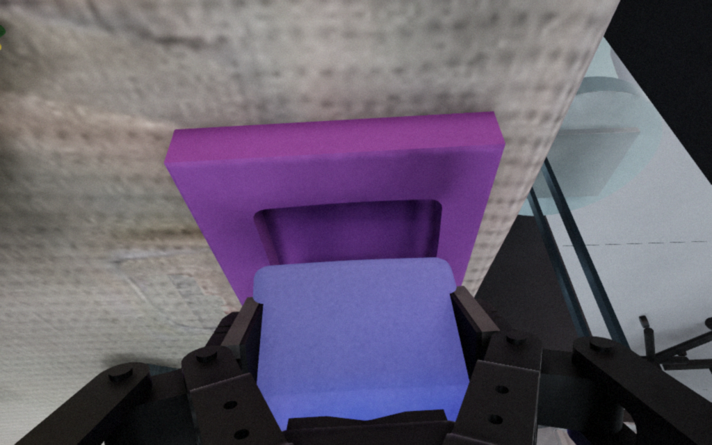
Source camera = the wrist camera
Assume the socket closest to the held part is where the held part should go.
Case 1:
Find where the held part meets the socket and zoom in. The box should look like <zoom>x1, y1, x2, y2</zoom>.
<zoom>180, 115, 510, 445</zoom>
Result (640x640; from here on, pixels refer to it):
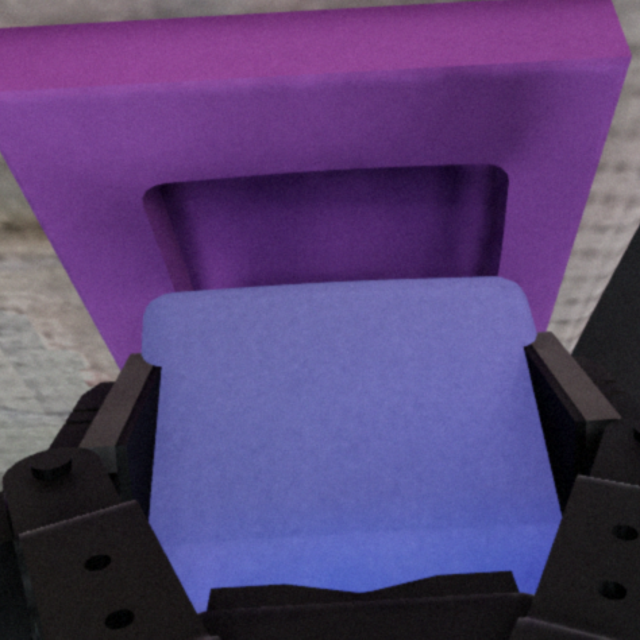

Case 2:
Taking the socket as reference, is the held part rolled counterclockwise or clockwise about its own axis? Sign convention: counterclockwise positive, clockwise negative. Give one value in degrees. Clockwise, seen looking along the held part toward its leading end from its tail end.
-2.0

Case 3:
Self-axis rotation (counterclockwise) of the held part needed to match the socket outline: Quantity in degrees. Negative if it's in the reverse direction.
2.0

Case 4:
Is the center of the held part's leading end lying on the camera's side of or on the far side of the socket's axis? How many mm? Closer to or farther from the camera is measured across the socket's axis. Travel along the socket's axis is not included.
5 mm to the far side

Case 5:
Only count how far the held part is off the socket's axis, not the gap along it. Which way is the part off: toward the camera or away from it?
Away from the camera, 5 mm.

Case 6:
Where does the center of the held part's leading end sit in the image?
(339, 364)

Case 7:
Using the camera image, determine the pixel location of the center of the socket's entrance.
(335, 274)

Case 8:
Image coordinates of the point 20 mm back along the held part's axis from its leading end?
(344, 456)

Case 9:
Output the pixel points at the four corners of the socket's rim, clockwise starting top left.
(134, 180), (520, 159), (484, 344), (200, 359)

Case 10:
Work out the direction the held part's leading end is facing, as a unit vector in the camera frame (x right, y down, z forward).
[-0.05, -0.79, 0.61]

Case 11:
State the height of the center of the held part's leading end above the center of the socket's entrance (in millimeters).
20

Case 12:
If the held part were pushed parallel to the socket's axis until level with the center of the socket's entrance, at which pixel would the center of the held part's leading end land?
(336, 286)

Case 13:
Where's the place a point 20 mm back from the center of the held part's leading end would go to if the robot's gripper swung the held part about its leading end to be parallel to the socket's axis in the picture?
(342, 456)
